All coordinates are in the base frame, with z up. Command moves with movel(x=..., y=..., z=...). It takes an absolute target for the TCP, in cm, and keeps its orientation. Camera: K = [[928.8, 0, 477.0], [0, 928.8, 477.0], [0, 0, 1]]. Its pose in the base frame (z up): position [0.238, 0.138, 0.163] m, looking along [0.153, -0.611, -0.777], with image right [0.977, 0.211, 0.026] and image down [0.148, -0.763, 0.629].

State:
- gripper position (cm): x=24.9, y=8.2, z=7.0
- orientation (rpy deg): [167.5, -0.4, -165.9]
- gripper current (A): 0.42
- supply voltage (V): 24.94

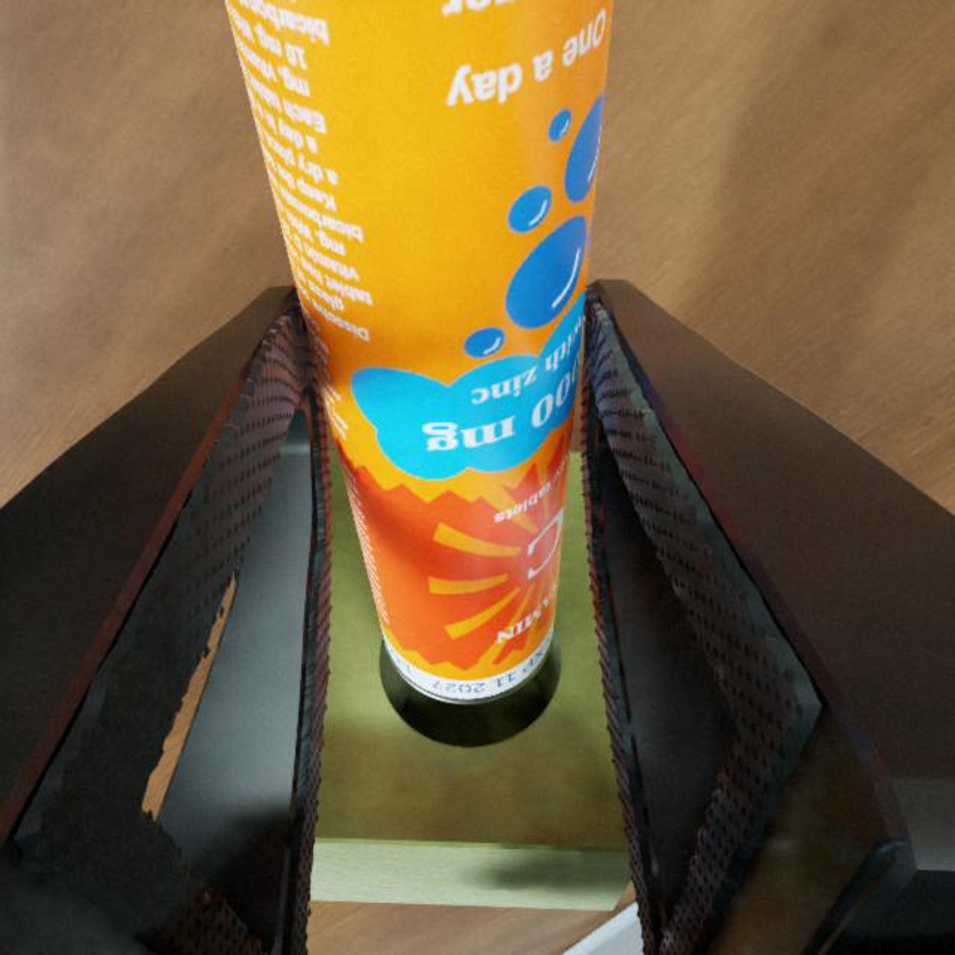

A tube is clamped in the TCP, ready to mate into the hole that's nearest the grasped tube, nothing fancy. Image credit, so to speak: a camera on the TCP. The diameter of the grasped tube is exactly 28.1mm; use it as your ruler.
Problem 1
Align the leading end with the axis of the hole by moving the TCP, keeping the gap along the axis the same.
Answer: movel(x=24.9, y=8.0, z=7.5)
